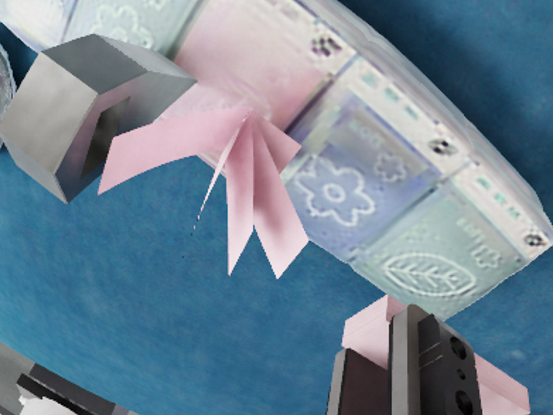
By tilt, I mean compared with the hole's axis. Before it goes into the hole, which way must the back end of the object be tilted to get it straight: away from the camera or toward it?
The back end must be tilted 5° toward the camera.

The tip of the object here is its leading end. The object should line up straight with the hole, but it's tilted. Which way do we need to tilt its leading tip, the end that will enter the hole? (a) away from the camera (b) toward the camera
a

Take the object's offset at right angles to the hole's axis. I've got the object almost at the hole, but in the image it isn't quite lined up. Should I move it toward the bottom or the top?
top

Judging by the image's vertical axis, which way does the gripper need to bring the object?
Up
